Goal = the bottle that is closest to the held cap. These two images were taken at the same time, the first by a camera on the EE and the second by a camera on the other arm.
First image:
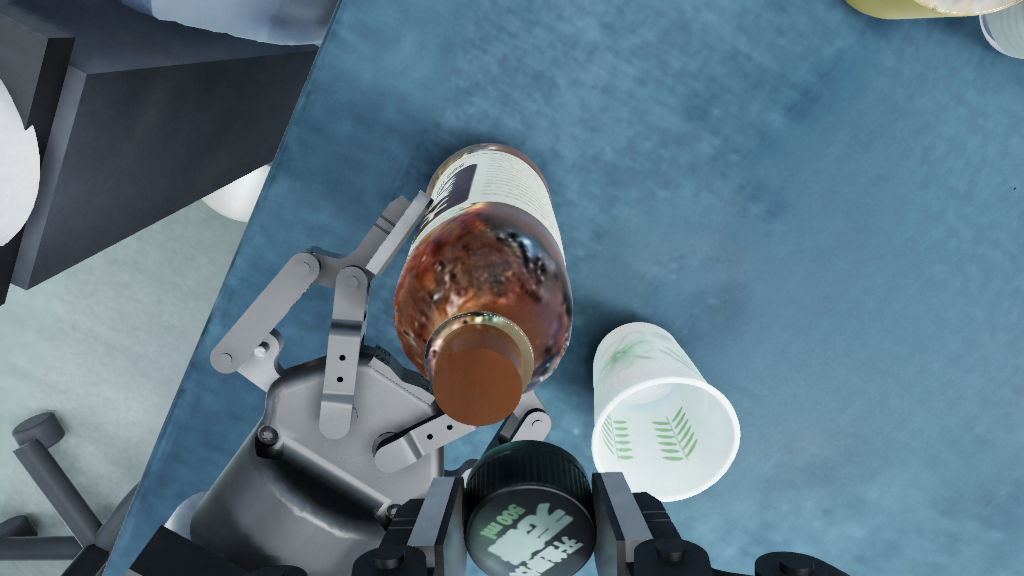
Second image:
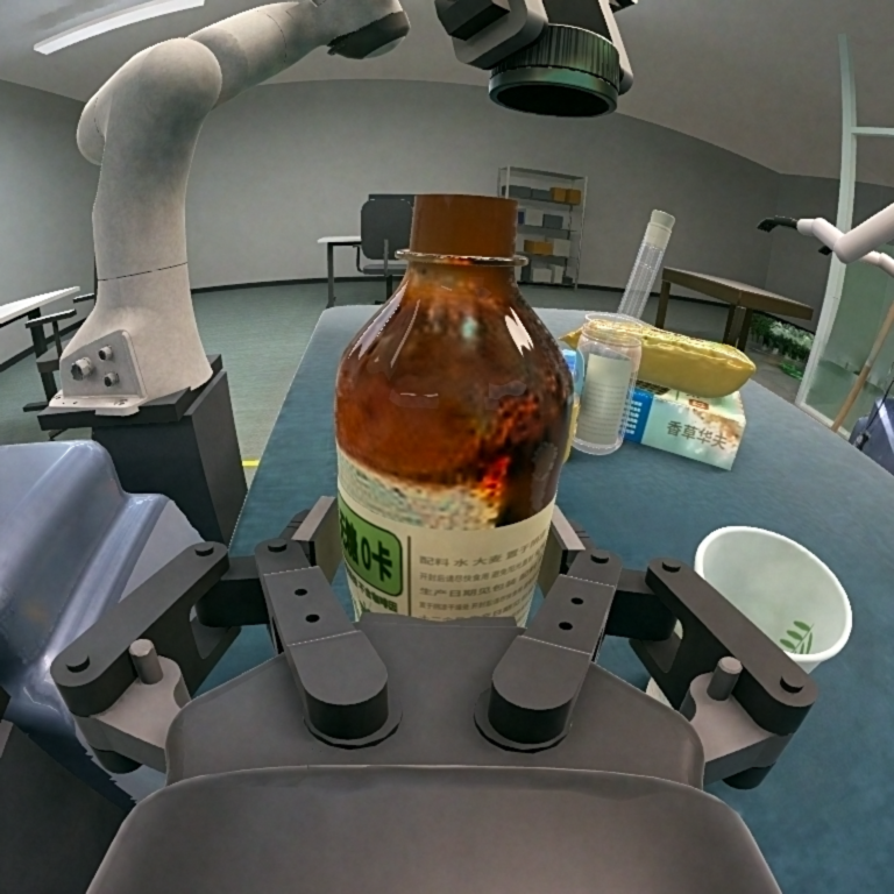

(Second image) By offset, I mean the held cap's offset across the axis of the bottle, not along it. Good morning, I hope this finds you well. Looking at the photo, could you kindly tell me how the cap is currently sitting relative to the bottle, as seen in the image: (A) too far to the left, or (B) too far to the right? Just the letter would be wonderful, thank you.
B

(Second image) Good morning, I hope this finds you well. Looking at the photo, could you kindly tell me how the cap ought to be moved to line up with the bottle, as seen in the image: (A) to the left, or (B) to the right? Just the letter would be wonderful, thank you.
A

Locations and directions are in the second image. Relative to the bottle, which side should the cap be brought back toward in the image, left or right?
Left
